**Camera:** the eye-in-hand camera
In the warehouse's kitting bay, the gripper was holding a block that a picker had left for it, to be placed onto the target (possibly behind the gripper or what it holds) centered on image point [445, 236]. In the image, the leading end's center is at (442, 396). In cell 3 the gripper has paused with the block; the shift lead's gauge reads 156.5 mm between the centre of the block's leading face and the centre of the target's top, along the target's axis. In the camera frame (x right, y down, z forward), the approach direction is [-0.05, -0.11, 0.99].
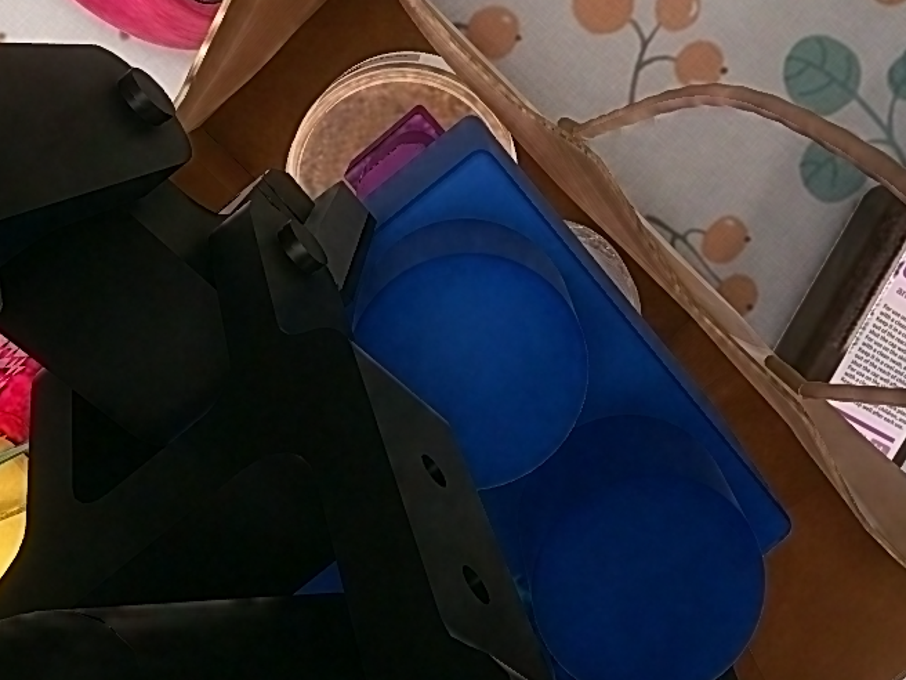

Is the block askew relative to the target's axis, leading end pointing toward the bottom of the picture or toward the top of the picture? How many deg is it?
Down, 2 deg
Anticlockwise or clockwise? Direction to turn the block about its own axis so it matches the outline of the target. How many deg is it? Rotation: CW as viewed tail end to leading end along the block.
Anticlockwise, 1 deg
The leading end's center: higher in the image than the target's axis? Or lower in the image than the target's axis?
Higher
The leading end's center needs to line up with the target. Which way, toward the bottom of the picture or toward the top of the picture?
Down
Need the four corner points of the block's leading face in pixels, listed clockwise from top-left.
(147, 372), (473, 109), (726, 419), (412, 673)
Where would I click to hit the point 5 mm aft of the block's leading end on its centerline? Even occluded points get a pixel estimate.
(442, 409)
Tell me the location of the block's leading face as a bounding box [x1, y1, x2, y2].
[147, 109, 726, 673]
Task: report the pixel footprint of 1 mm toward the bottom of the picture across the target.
3.4
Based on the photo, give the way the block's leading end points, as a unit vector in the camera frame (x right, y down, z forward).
[-0.07, -0.08, 0.99]
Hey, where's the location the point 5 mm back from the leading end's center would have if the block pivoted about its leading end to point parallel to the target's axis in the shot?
(442, 410)
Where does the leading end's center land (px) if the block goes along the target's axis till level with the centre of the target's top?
(447, 184)
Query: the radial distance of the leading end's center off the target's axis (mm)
15 mm
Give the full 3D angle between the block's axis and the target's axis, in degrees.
2 deg
